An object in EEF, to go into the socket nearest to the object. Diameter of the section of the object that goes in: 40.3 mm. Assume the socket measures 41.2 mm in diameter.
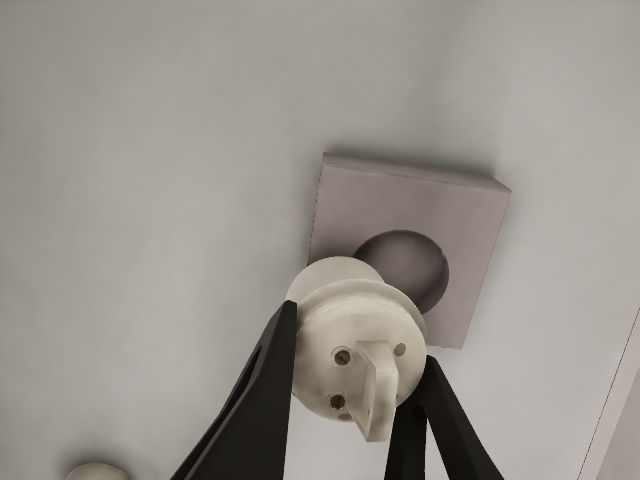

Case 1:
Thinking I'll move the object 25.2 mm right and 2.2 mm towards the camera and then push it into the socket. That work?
Not yet. Swing the object's back end 9 deg left, pivoting on its leading end. Then make that move, and push it straight in.

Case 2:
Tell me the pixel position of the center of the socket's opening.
[397, 277]

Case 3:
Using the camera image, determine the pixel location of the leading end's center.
[336, 303]

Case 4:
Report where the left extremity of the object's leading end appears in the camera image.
[286, 314]

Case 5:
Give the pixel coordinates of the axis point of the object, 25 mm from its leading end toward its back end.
[348, 338]

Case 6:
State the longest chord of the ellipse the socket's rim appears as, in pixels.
103

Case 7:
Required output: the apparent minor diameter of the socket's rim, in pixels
91

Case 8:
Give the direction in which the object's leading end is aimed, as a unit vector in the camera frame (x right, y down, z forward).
[-0.13, -0.34, 0.93]

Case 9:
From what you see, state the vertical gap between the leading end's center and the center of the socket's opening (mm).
9.5

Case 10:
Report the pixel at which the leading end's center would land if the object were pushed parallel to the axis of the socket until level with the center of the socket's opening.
[336, 291]

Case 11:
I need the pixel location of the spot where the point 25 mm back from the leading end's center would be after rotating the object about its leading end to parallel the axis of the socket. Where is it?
[337, 341]

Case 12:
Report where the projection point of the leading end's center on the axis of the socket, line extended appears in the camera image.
[400, 289]

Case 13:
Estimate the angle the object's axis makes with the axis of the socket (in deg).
9
